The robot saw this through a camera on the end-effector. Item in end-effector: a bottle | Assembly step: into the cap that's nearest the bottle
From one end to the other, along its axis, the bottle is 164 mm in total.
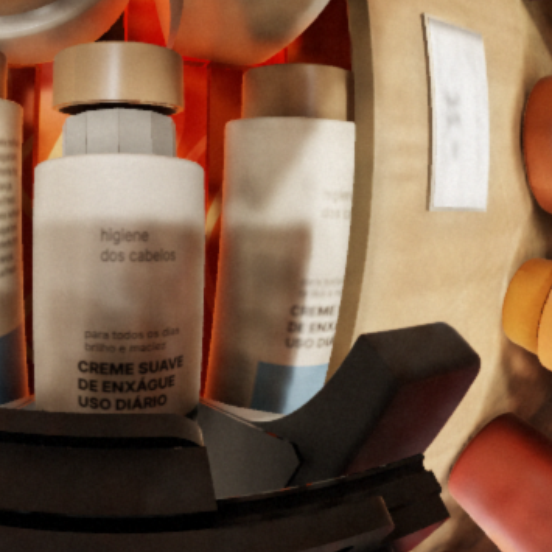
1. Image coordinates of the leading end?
x=119, y=125

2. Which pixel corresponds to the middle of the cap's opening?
x=117, y=111

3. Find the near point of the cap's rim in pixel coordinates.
x=117, y=102

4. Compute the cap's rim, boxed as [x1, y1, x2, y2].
[59, 103, 176, 117]

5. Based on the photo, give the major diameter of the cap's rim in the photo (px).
118

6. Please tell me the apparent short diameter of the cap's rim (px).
15

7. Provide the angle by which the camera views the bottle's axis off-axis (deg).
75

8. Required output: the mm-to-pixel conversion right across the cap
2.9

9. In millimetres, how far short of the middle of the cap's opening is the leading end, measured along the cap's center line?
4.5 mm

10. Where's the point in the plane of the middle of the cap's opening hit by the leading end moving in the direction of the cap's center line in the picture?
x=119, y=112

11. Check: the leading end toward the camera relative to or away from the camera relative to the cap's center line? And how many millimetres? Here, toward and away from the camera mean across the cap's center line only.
Can't tell exactly from this view: somewhere between 7.0 mm toward and 11.0 mm away. I'd look again from closer, or from another side.

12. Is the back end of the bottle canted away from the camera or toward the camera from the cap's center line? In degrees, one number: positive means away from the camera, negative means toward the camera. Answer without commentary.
-10

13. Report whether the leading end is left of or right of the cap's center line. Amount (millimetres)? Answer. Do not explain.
0.5 mm right

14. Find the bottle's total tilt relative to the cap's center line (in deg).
10
